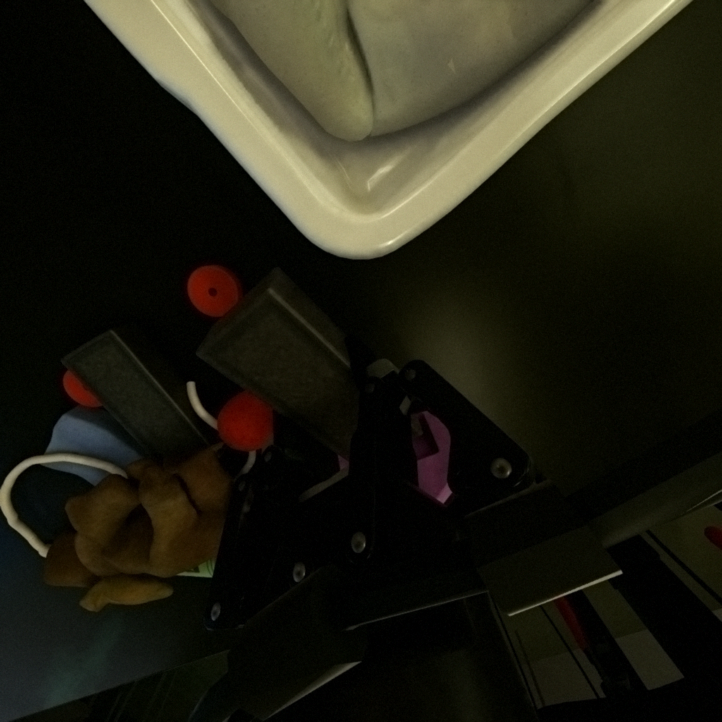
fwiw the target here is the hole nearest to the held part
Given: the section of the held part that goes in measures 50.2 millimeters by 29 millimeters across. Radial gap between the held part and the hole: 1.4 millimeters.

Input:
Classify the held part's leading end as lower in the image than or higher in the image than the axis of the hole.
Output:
Higher
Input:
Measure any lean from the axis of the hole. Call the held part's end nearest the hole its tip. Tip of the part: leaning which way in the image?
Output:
Right
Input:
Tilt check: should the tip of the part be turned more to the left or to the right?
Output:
left
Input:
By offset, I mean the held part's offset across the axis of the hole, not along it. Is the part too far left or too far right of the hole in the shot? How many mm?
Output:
Left, 2 mm
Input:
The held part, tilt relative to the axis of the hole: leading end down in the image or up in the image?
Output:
Down
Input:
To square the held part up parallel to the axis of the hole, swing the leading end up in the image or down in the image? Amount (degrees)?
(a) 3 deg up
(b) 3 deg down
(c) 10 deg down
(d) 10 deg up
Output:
d
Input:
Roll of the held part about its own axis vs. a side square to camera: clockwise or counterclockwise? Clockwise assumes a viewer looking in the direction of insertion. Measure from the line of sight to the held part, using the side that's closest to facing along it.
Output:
Clockwise
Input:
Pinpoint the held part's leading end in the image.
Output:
(388, 436)
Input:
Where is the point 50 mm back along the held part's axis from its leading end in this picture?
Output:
(339, 395)
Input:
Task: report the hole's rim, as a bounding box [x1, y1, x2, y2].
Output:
[355, 411, 440, 480]
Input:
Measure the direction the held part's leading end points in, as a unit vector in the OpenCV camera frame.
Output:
[0.62, 0.61, 0.49]
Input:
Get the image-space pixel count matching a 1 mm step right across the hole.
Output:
1.4
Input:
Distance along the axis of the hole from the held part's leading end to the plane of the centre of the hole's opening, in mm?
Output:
9 mm
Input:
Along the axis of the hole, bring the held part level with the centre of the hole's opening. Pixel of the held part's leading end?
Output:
(391, 442)
